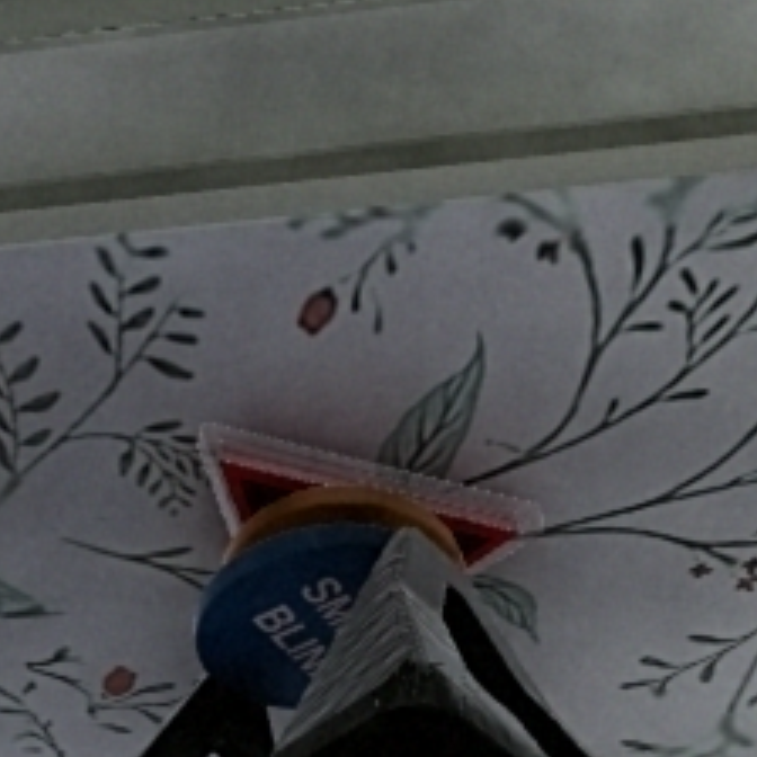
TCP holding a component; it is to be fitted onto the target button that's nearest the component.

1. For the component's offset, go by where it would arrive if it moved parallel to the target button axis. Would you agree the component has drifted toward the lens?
Yes
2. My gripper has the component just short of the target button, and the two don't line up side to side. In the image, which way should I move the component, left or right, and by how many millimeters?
Right, 3.7 mm
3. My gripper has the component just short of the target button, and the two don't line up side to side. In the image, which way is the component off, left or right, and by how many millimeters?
Left, 3.7 mm
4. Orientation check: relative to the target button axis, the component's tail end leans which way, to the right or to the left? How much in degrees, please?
right, 8 degrees
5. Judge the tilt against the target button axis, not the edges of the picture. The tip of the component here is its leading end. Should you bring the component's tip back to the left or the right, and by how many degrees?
The right, 8°
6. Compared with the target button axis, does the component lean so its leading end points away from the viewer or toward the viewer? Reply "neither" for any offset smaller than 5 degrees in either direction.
toward
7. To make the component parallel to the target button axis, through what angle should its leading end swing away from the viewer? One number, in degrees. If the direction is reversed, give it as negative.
8
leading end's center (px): (323, 613)
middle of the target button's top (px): (342, 602)
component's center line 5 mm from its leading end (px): (327, 633)
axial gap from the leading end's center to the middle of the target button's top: 7.2 mm
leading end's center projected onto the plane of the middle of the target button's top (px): (323, 587)
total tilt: 11 degrees
